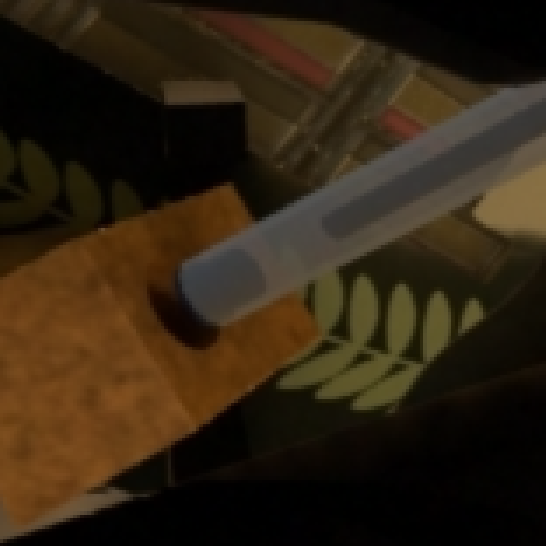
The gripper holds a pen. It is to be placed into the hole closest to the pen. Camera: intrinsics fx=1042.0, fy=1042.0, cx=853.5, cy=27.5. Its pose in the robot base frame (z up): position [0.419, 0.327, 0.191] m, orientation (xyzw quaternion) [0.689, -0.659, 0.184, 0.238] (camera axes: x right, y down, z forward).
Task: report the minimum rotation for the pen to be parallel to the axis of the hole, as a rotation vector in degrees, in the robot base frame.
[14, 8, -4]

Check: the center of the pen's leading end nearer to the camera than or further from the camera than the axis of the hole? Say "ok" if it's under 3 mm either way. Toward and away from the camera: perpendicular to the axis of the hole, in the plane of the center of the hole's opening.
ok

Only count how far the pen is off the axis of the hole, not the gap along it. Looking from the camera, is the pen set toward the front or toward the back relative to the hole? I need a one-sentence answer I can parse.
It is set toward the front.

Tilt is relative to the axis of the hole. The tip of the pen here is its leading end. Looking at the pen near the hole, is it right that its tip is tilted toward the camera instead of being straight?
No

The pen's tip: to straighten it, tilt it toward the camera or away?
Toward, by 16°.

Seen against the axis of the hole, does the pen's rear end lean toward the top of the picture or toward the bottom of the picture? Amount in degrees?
Down, 1 degree
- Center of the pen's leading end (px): (196,297)
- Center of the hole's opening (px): (184,302)
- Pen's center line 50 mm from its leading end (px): (499,139)
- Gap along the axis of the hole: 3.1 mm
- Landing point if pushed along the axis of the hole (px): (174,309)
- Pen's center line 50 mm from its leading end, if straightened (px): (542,105)
